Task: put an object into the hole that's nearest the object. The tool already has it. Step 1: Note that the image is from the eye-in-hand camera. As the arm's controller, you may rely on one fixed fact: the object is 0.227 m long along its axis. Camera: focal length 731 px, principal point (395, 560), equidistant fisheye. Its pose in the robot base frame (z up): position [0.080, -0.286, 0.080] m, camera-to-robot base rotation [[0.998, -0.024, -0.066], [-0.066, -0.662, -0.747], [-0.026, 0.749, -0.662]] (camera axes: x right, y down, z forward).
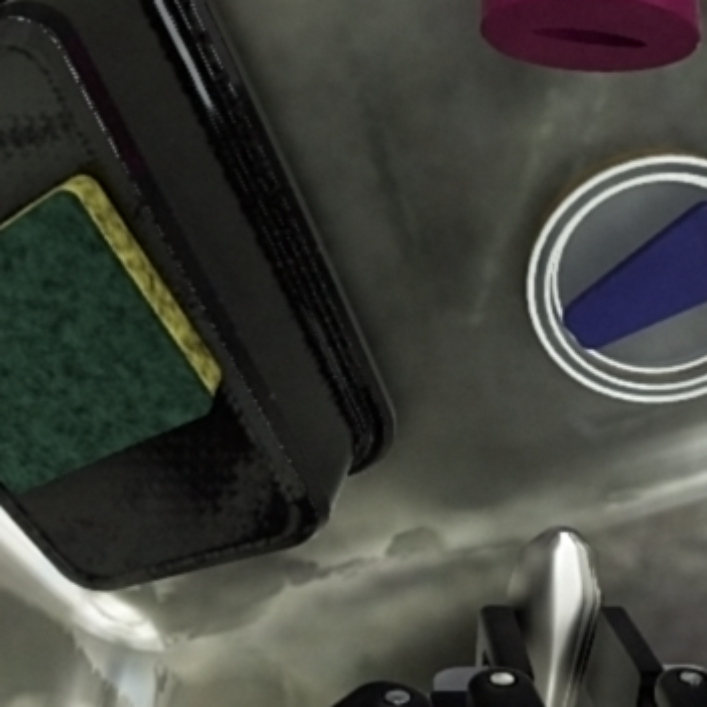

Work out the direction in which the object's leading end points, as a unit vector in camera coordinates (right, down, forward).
[0.04, -0.95, -0.30]
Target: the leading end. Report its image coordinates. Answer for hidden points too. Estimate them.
(563, 529)
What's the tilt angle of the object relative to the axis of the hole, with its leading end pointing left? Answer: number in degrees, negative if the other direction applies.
-1.0
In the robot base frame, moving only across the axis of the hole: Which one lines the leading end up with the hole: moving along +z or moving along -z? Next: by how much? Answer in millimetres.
4.6 mm +z
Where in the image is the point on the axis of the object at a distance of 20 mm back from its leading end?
(553, 613)
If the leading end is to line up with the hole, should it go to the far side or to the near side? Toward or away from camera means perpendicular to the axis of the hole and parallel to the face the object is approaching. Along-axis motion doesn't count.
Near side
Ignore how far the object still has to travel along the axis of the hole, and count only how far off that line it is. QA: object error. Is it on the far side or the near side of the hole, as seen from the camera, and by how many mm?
Far side, 5.0 mm
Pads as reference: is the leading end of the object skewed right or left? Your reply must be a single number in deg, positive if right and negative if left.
+1.8
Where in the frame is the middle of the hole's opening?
(590, 37)
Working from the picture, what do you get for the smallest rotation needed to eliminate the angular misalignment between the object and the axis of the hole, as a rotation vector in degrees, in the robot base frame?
[1, 1, 1]
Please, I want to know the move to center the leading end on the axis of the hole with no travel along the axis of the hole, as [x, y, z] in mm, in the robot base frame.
[1.1, 2.6, 4.6]
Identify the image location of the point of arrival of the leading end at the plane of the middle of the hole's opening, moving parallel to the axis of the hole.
(580, 45)
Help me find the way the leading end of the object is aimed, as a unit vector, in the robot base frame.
[0.09, 0.85, -0.52]
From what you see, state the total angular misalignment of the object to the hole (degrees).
1.9
